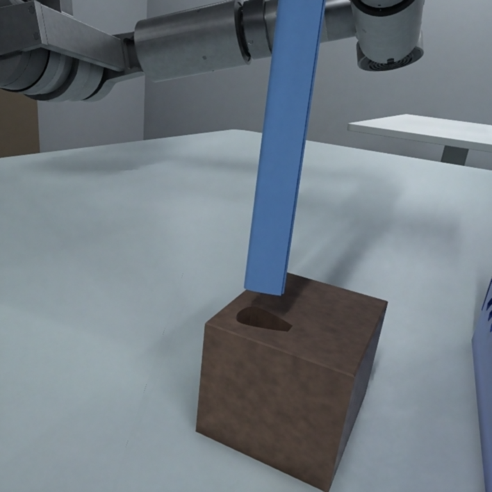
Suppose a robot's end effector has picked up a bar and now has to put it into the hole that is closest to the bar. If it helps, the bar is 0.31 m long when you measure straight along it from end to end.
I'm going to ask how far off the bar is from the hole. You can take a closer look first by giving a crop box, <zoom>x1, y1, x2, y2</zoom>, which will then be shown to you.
<zoom>150, 180, 360, 390</zoom>
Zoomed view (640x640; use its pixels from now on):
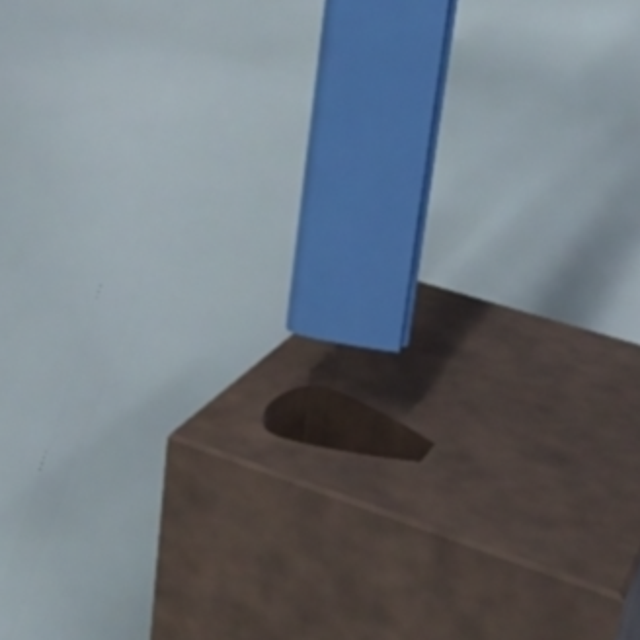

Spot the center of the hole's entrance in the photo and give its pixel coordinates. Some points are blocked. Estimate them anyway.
(348, 426)

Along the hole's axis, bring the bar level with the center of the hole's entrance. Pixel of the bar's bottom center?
(334, 416)

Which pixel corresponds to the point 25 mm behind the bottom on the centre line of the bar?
(377, 95)

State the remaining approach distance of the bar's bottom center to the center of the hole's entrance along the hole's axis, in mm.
10 mm

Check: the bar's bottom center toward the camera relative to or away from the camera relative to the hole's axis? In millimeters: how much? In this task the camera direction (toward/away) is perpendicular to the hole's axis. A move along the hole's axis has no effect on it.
Away, 2 mm

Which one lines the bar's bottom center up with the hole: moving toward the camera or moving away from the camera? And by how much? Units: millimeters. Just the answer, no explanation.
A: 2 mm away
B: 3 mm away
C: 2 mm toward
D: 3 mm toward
C

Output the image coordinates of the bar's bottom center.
(345, 334)

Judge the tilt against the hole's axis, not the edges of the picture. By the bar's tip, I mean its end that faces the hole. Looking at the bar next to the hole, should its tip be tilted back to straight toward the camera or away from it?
Its tip should be tilted back away from the camera.

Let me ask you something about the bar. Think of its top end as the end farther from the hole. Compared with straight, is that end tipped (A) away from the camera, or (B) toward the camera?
A
